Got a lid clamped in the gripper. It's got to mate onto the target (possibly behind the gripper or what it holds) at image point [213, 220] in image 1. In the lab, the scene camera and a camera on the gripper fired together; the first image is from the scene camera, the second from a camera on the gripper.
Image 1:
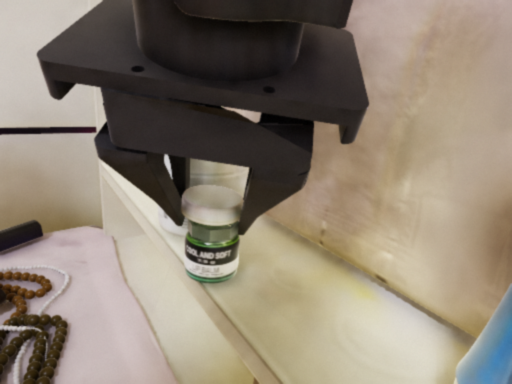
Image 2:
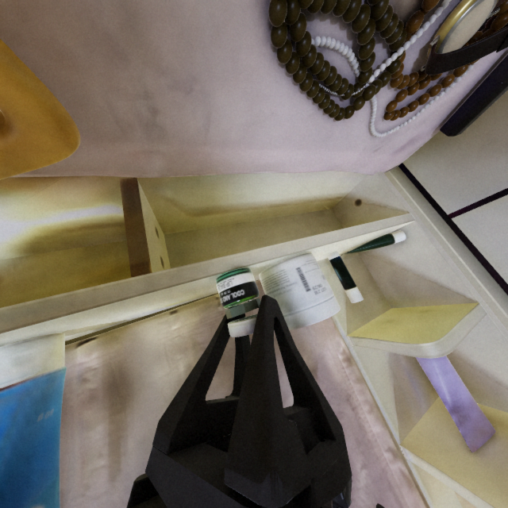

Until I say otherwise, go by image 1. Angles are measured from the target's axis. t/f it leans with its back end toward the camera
true
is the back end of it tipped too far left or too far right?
right
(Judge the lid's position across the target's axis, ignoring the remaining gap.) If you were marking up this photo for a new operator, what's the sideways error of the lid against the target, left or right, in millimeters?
Left, 1.1 mm
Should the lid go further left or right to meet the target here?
right
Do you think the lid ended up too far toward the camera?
No
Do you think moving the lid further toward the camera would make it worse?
No
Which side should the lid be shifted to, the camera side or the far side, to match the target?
The camera side, 1.4 mm.
